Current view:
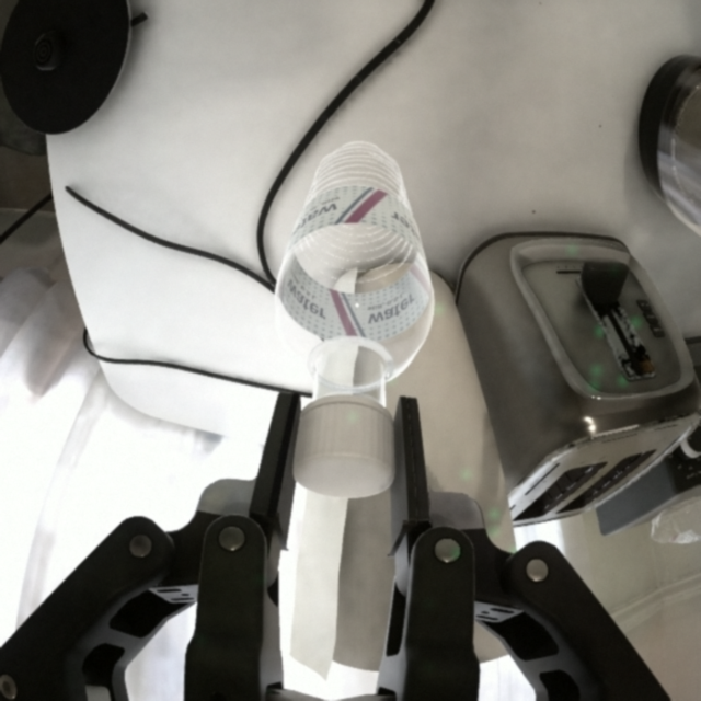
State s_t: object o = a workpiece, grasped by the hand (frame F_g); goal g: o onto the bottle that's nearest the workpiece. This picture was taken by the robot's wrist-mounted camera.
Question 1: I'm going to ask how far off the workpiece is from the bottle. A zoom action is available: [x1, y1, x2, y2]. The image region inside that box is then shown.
[280, 360, 450, 530]
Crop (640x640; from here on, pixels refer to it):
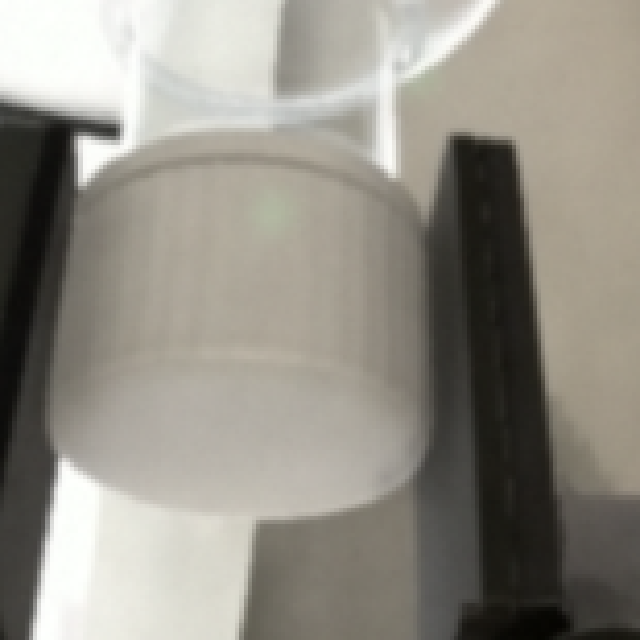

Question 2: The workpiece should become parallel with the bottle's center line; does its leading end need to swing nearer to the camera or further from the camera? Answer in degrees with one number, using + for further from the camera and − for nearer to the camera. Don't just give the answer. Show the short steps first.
If it were straight, the workpiece would be seen about 61° from end-on
It's seen about 55° from end-on
Its rear end leans 61 - 55 = 6° nearer to the camera, so its leading end points further from the camera
Answer: -6
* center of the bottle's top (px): (254, 195)
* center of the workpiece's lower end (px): (247, 242)
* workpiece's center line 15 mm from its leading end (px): (238, 414)
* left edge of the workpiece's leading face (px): (70, 231)
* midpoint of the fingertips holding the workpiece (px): (250, 220)
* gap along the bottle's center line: 4.6 mm
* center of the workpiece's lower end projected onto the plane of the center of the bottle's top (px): (249, 191)
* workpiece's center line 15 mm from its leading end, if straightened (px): (238, 422)
